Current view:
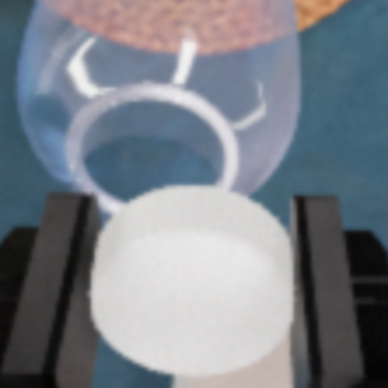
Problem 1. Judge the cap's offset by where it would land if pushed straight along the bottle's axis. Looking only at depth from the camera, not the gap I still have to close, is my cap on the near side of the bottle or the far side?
It's on the far side.

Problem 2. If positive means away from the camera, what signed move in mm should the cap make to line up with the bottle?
-2 mm

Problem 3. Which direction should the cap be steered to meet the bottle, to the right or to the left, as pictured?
It should be steered to the left.

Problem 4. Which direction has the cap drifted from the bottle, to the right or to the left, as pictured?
It has drifted to the right.
